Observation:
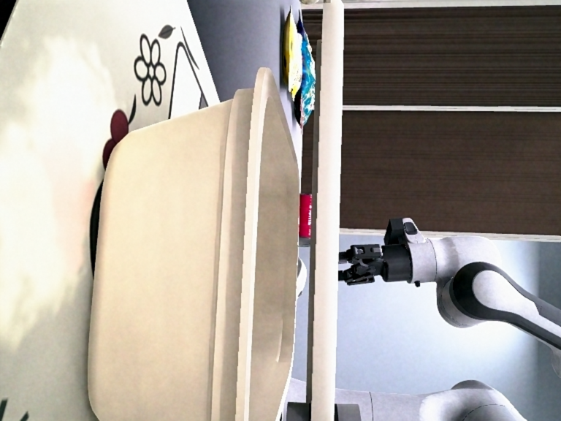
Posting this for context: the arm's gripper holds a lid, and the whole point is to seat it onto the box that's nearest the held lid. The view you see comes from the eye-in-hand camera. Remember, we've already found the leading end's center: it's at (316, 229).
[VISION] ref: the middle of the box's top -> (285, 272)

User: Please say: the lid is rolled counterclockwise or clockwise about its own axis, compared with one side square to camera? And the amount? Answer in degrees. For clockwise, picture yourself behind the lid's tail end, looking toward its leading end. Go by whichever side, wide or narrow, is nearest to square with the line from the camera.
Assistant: 1.5° clockwise
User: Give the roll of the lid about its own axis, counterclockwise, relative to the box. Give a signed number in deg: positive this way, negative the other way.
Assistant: 1.6
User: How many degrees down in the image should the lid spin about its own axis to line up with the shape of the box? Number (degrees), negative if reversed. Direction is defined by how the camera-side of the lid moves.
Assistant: -1.6
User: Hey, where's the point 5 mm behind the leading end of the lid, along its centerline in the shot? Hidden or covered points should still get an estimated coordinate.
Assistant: (328, 230)
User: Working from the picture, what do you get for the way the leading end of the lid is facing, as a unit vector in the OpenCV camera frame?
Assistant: [-0.99, -0.03, 0.10]
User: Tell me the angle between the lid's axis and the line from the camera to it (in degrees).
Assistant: 89.1
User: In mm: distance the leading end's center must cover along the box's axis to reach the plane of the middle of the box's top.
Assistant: 13 mm
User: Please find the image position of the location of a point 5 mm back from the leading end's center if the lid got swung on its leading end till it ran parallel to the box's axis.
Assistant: (328, 230)
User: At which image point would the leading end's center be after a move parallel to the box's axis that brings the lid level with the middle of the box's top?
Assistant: (286, 228)
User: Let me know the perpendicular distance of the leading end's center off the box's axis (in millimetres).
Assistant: 19
